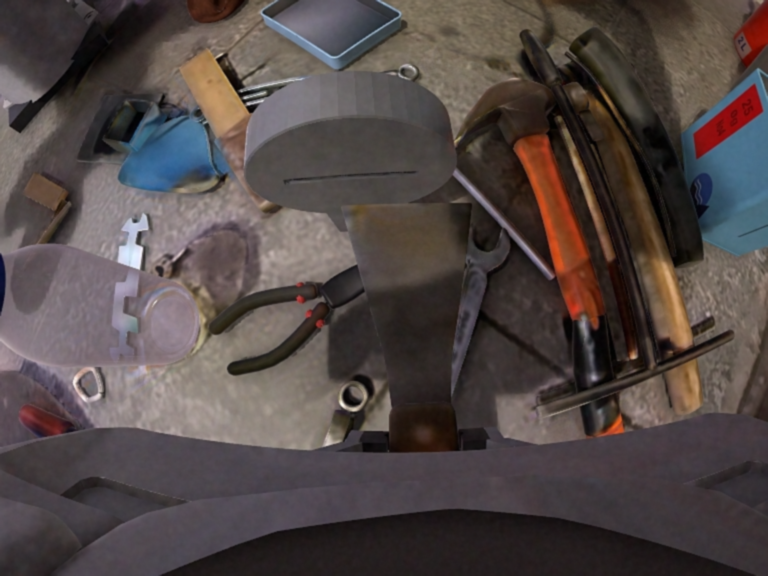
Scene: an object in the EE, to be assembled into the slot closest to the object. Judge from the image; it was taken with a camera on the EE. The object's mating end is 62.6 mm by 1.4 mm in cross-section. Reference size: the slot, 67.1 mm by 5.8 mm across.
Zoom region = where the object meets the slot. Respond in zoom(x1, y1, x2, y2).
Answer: zoom(140, 90, 570, 520)
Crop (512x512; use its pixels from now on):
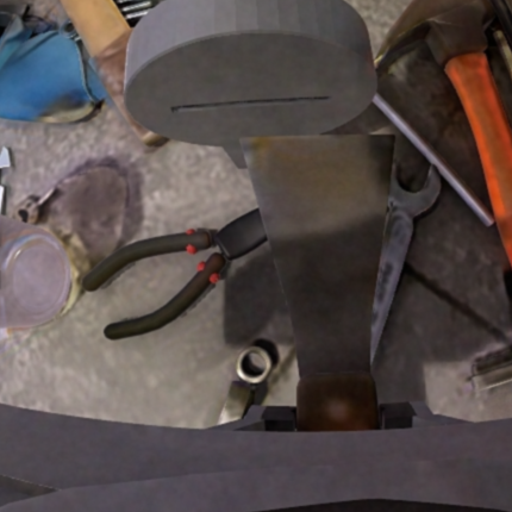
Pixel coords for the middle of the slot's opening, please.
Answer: (251, 103)
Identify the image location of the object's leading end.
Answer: (318, 135)
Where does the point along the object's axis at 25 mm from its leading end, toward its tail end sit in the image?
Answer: (322, 189)
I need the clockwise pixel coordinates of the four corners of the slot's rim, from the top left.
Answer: (170, 107), (332, 96), (330, 102), (172, 112)
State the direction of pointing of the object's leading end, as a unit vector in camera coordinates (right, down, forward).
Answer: [-0.04, -0.91, 0.42]
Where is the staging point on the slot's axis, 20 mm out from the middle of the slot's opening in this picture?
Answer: (253, 148)
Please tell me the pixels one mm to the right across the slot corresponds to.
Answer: 2.4
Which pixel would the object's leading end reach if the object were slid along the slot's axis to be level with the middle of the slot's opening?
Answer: (314, 96)
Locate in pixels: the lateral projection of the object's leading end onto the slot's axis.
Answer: (253, 142)
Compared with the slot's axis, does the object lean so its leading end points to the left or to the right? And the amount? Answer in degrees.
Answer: 2° right
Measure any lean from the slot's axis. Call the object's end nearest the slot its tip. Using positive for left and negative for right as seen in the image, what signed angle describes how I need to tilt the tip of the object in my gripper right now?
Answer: 2°
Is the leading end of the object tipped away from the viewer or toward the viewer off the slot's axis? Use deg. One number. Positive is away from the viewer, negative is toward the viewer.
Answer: 16
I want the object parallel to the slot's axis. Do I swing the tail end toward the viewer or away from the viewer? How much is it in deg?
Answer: 16° away
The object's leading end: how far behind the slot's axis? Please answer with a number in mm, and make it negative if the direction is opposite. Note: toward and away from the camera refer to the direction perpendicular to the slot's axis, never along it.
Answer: -1.8
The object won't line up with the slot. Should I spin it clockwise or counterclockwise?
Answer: Spin it 3° clockwise.
